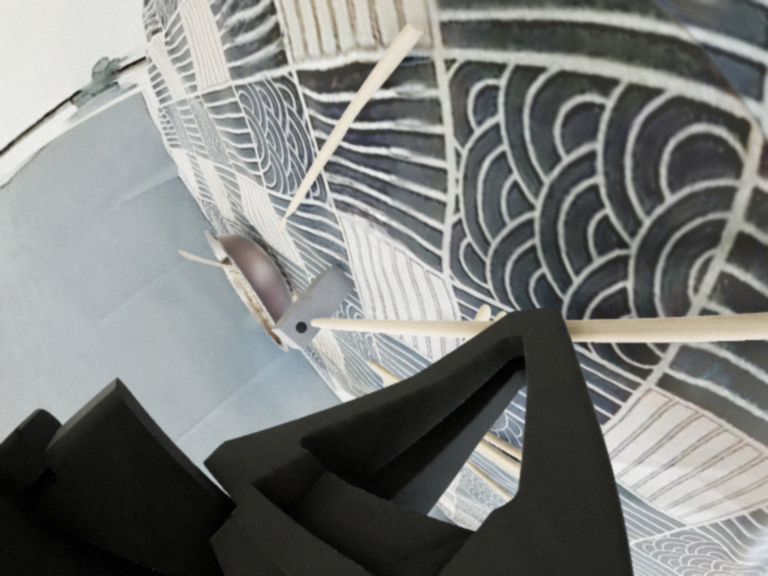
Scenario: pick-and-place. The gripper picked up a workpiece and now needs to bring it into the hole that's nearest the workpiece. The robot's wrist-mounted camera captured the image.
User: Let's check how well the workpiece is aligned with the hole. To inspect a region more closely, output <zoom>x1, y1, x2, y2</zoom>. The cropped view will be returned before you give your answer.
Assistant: <zoom>250, 270, 350, 370</zoom>
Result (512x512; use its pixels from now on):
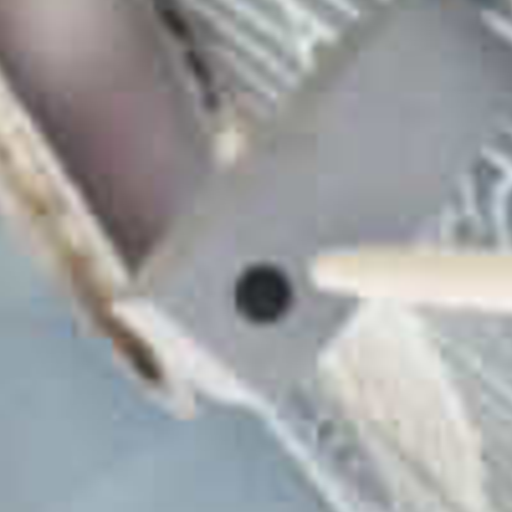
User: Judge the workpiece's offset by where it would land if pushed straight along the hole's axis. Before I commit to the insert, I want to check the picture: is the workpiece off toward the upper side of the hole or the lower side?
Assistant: It's off toward the upper side in the picture.
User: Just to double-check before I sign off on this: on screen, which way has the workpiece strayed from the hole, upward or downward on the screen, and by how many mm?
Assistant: Upward, 2.6 mm
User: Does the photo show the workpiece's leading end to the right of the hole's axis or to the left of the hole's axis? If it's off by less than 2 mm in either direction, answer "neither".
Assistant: right
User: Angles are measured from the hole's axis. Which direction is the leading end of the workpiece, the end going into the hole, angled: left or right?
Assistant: left
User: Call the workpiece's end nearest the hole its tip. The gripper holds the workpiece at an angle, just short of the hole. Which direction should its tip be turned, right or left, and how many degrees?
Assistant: Right, 13 degrees
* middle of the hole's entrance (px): [263, 295]
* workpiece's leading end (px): [324, 269]
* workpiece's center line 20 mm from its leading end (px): [415, 275]
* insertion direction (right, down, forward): [-0.43, 0.13, 0.89]
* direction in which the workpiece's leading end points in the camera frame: [-0.61, 0.06, 0.79]
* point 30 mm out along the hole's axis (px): [326, 287]
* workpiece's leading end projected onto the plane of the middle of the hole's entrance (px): [303, 272]
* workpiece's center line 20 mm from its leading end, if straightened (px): [373, 261]
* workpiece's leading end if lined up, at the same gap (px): [281, 292]
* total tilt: 13°
